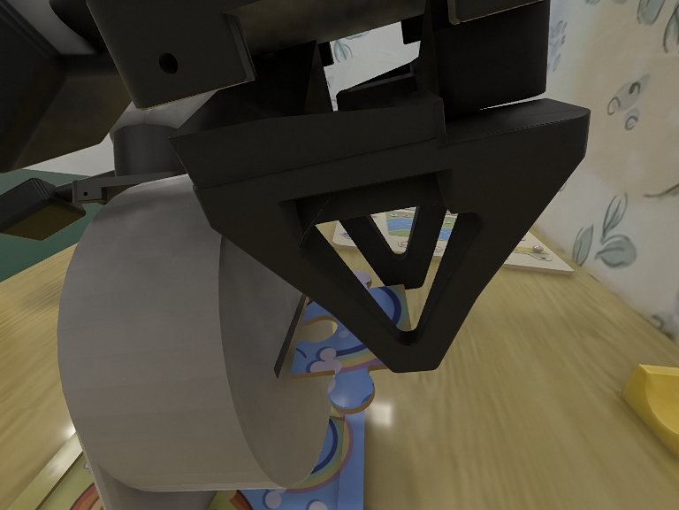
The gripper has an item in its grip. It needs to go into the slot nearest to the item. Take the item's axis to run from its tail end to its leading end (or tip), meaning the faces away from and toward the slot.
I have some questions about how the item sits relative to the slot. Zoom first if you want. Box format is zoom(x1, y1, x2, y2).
zoom(130, 200, 440, 510)
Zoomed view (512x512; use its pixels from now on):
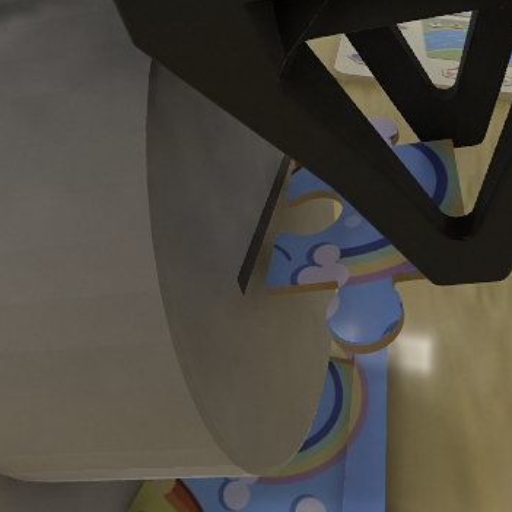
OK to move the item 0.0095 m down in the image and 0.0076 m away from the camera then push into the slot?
Not yet. That move goes the wrong way. Turn the item 6° clockwise, as seen from its tail end. Move the item 0.0095 m up in the image and 0.0076 m away from the camera. Then push it straight in.
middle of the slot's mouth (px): [279, 180]
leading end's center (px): [282, 219]
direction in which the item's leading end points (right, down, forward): [-0.97, 0.17, 0.17]
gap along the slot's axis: 0.0022 m
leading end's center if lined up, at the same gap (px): [287, 179]
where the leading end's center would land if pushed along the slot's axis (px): [273, 220]
